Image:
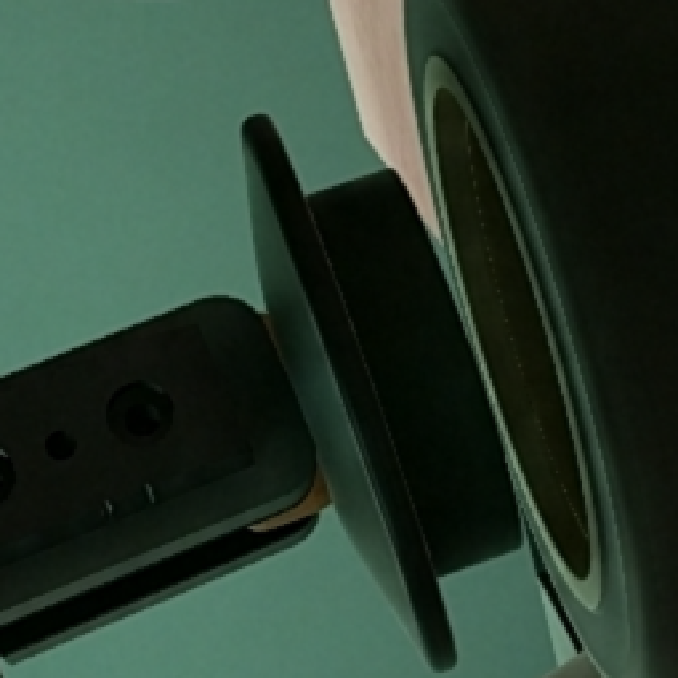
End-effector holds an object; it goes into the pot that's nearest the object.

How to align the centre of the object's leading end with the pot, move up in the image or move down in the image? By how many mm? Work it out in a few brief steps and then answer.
Leading end at [456, 358], pot at [508, 336]
Gap along the axis ≈ 6.2 mm
Pushed straight in, it lands at [512, 342]
Its miss has a component of 7.4 px down in the image
Scale that way ≈ 9.52 px/mm
Offset = 7.4 / 9.52 = 0.8 mm
Answer: 0.8 mm up
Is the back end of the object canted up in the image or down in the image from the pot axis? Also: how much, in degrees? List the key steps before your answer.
Leading end at [456, 358]
10 mm back along its center line: [365, 390]
If it were straight, that would be at [364, 385]
The difference has a component of 4.8 px down in the image
At about 9.61 px/mm, that's 4.8 / 9.61 = 0.5 mm
Its back end leans asin(0.5 / 10) = 3° that way, so its leading end points up in the image
Answer: 3° down
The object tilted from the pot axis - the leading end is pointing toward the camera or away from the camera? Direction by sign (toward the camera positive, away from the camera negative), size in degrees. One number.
1
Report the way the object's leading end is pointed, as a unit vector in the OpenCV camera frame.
[0.94, -0.33, 0.05]
